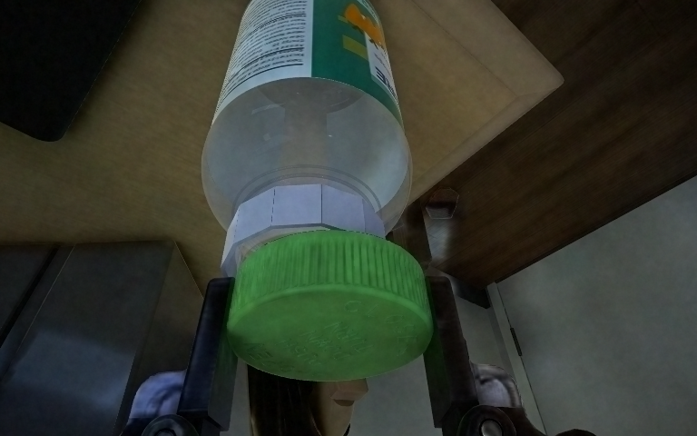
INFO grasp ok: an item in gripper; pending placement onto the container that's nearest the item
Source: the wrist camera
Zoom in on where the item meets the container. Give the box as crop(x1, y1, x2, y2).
crop(180, 96, 520, 436)
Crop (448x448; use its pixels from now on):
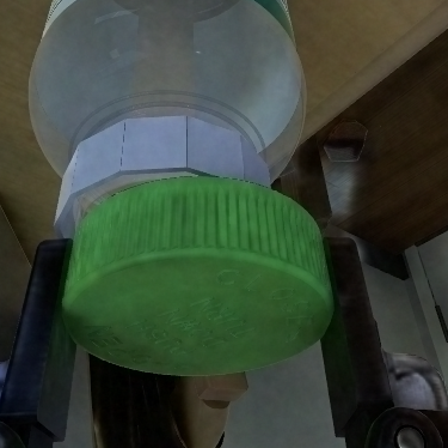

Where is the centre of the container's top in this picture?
[167, 237]

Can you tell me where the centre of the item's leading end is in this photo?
[198, 254]

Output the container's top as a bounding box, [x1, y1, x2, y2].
[54, 167, 274, 290]

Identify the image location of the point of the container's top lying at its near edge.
[164, 165]

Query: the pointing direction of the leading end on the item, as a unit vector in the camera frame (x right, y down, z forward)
[-0.03, -0.74, 0.67]

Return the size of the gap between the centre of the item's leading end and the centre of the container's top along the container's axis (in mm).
3.2 mm

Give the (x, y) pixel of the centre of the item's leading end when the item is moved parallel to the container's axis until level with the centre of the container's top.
[198, 242]

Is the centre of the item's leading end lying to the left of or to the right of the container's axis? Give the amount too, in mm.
Right, 7.6 mm

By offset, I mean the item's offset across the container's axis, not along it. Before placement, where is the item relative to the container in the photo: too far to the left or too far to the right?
It's too far to the right.

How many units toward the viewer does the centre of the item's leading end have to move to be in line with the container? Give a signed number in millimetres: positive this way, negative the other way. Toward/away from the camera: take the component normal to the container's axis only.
+2.3
